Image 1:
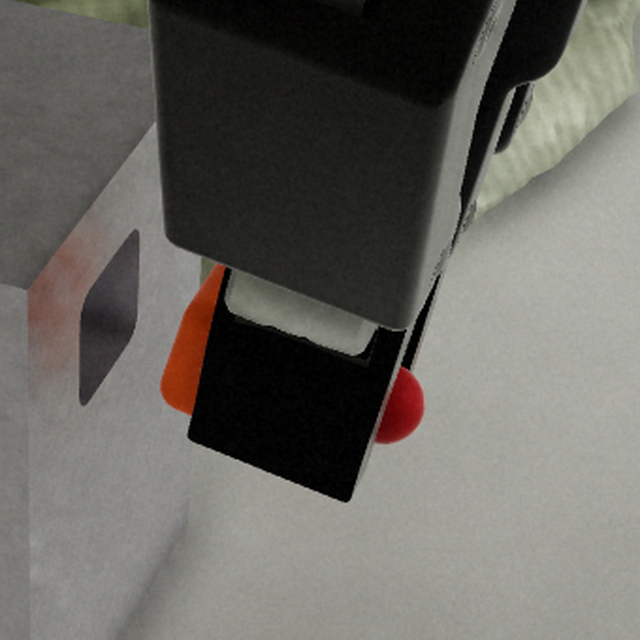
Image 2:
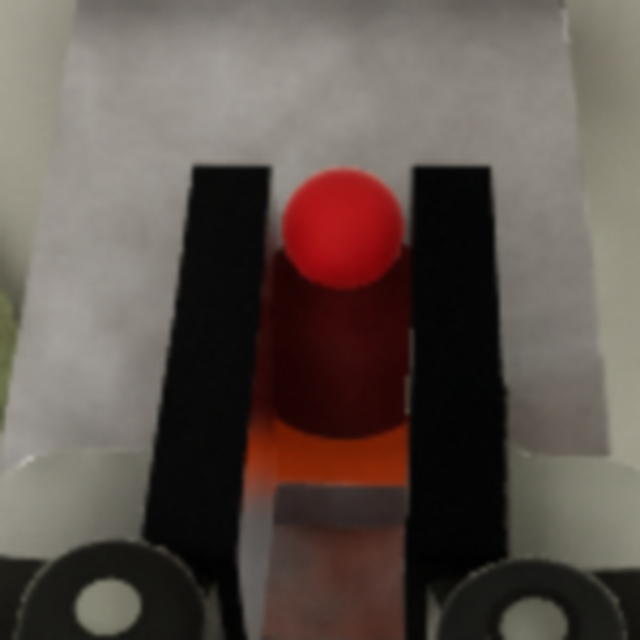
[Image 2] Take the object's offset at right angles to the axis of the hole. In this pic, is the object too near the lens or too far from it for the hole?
Too near
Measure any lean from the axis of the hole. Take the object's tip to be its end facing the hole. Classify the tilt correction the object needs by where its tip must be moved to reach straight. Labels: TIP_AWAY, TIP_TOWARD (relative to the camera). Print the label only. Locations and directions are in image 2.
TIP_AWAY
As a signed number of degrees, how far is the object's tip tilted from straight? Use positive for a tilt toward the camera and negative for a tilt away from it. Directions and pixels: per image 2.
+13°
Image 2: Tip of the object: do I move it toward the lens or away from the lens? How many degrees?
Away from the lens, 13°
